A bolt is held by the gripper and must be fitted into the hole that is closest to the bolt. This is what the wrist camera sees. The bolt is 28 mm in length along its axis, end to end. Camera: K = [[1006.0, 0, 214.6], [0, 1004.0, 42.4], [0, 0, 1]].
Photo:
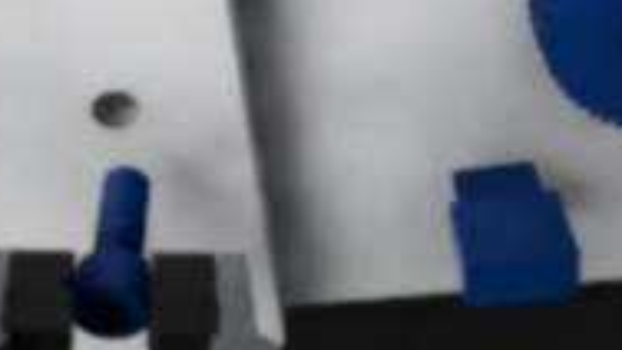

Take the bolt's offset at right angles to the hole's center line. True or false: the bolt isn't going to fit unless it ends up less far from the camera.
True

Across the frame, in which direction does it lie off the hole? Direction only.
right

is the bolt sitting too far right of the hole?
yes
